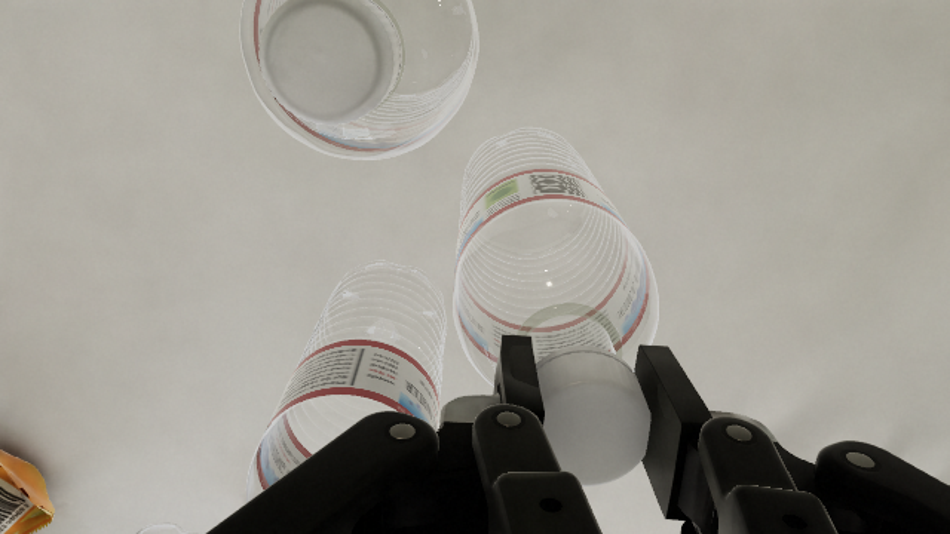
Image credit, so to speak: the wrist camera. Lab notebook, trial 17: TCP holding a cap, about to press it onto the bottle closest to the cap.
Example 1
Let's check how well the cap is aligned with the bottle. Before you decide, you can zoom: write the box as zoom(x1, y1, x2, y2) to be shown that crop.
zoom(450, 240, 720, 510)
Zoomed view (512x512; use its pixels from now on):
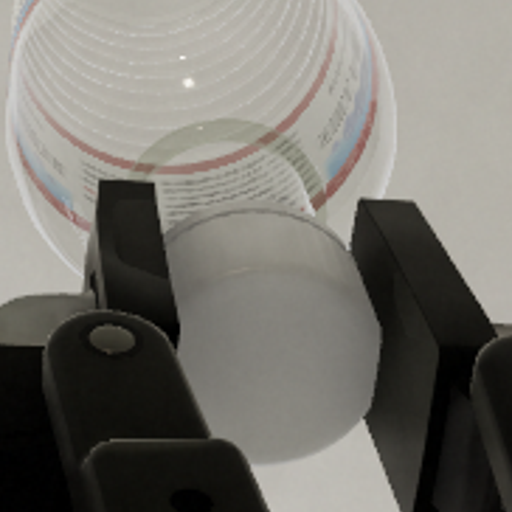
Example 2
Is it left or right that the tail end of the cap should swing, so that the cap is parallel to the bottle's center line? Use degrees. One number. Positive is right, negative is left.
0
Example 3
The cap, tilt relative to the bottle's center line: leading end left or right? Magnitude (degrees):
0°
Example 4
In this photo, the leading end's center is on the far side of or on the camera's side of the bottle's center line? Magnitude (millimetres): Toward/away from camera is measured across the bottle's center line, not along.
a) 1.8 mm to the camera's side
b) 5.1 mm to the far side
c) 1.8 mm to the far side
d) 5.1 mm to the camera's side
a
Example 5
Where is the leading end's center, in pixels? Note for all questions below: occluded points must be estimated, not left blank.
(246, 303)
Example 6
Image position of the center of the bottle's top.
(222, 219)
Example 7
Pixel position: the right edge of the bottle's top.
(327, 193)
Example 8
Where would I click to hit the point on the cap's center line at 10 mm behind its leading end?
(258, 348)
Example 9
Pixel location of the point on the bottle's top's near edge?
(198, 125)
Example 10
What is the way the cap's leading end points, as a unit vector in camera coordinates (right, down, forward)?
[-0.01, -0.34, 0.94]
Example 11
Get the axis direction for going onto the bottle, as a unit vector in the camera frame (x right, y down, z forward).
[0.00, -0.36, 0.93]
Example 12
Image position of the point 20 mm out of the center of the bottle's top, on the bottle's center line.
(242, 293)
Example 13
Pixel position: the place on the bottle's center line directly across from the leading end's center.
(248, 315)
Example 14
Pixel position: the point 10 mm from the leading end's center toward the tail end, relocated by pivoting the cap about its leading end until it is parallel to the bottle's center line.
(258, 349)
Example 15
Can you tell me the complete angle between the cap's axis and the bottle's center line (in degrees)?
1
